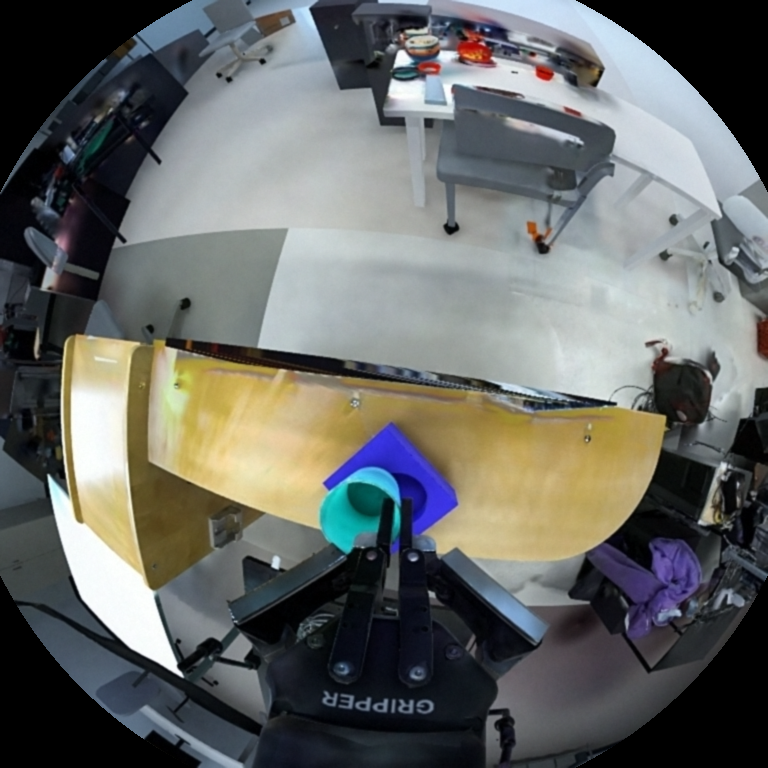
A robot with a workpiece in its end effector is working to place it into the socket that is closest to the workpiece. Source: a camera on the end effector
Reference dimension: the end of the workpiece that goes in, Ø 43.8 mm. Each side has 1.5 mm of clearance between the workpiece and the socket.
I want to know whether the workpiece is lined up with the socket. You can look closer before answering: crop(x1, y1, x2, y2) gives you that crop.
crop(310, 440, 470, 600)
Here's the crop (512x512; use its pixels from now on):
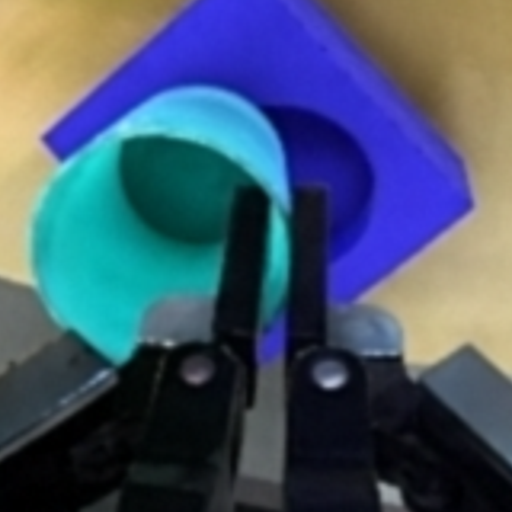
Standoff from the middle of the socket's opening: 3.6 mm
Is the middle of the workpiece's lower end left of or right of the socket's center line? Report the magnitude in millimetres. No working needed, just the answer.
Left, 21.1 mm
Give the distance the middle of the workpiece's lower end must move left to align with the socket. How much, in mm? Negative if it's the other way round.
-21.1
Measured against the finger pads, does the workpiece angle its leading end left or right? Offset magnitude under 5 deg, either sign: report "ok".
ok
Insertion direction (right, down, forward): [0.15, 0.01, 0.99]
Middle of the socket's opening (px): [281, 193]
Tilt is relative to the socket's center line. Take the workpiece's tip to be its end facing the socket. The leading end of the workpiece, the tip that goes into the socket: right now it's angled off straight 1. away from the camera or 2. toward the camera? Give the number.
1
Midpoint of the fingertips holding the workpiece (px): [281, 213]
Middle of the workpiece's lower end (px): [199, 167]
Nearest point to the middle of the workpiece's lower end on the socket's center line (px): [279, 199]
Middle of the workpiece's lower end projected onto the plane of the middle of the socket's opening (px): [202, 162]
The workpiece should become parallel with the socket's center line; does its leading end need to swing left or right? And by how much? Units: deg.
0 deg
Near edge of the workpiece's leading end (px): [229, 90]
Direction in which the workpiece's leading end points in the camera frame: [0.10, 0.12, 0.99]
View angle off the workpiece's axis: 16 deg
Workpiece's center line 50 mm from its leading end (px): [164, 227]
